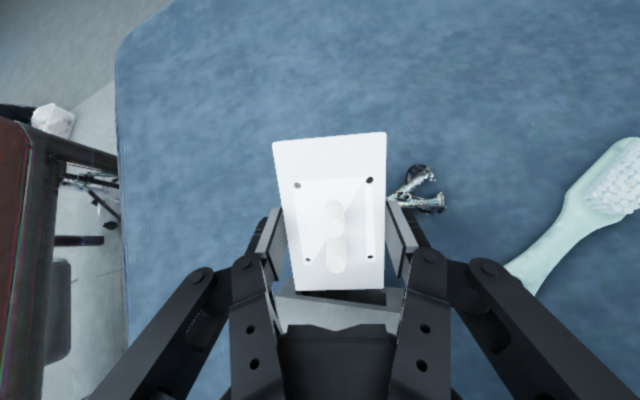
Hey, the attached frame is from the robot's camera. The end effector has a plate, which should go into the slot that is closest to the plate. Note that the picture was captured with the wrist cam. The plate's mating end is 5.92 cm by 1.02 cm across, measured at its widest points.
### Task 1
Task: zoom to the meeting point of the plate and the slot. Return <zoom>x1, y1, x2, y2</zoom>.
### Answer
<zoom>210, 30, 500, 320</zoom>
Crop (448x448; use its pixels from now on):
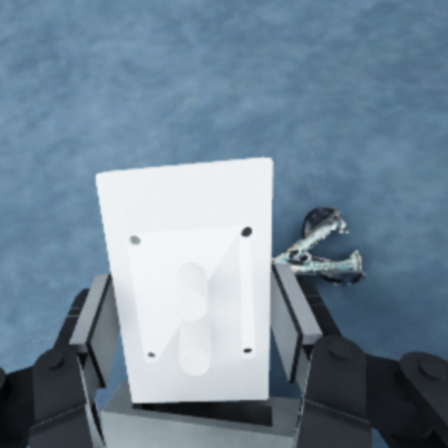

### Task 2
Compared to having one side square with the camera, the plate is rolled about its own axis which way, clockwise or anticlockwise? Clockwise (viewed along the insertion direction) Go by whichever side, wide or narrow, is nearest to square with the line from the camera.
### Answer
clockwise

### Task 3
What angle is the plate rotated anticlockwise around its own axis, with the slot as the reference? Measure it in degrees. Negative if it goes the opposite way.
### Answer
+12

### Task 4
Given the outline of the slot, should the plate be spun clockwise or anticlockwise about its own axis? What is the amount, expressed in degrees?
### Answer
12 degrees clockwise

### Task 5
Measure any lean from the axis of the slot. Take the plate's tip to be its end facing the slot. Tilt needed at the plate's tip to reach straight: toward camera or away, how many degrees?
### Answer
Toward, 6°

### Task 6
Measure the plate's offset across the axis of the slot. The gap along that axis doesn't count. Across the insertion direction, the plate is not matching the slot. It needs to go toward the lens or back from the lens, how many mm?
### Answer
Toward the lens, 3.8 mm.

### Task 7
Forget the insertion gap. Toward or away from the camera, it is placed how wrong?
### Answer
Too far away from the camera
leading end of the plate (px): (198, 393)
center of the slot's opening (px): (199, 407)
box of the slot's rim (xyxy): [130, 391, 272, 426]
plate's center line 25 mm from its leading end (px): (195, 346)
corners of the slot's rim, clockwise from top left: (140, 391), (271, 406), (272, 426), (130, 408)
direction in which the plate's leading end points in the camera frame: [0.09, 0.94, 0.33]
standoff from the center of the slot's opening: 4.3 mm
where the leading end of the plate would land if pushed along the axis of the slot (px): (199, 401)
